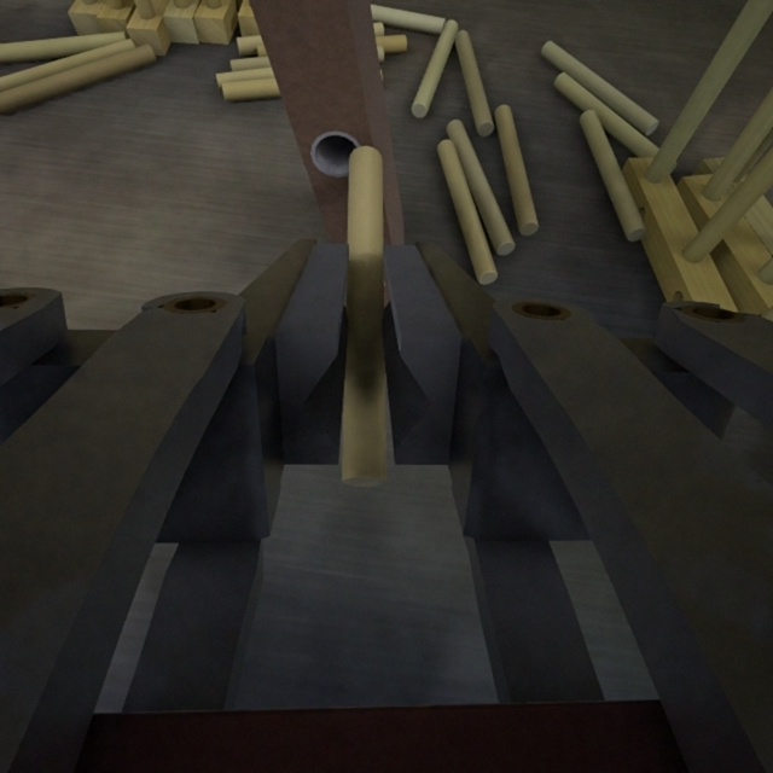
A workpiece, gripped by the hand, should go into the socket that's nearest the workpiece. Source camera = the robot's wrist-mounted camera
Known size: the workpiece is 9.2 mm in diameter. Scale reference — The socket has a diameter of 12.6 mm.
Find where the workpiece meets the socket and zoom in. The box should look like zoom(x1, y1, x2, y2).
zoom(270, 50, 460, 240)
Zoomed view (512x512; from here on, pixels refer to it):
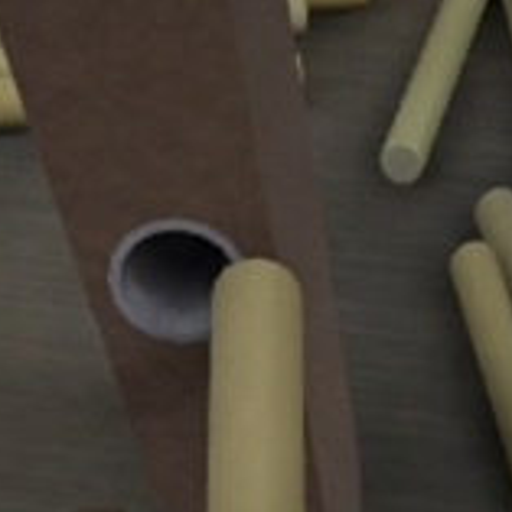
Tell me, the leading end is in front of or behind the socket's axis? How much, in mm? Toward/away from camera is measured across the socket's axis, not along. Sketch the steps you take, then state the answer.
Leading end at [257, 293], socket at [179, 283]
Gap along the axis ≈ 2.0 mm
Pushed straight in, it lands at [257, 280]
Its miss has a component of 8.5 px toward the viewer
Scale that way ≈ 8.19 px/mm
Offset = 8.5 / 8.19 = 1.0 mm
Final answer: 1.0 mm in front
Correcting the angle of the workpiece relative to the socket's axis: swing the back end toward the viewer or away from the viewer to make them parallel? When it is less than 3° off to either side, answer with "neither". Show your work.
Leading end at [257, 293]
20 mm back along its center line: [256, 439]
If it were straight, that would be at [255, 428]
The difference has a component of 11.1 px away from the viewer
At about 7.79 px/mm, that's 11.1 / 7.79 = 1.4 mm
Its back end leans asin(1.4 / 20) = 4° that way, so its leading end points toward the viewer
Final answer: Toward
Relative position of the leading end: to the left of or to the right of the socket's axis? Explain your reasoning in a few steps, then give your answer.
Leading end at [257, 293], socket at [179, 283]
Gap along the axis ≈ 2.0 mm
Pushed straight in, it lands at [257, 280]
Its miss has a component of 77.8 px to the right
Scale that way ≈ 9.43 px/mm
Offset = 77.8 / 9.43 = 8.3 mm
Final answer: Right
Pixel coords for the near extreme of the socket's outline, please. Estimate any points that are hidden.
[179, 228]
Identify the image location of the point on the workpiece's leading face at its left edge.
[212, 290]
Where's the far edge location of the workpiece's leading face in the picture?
[254, 328]
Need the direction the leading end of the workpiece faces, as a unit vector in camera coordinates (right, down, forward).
[-0.01, -0.92, 0.40]
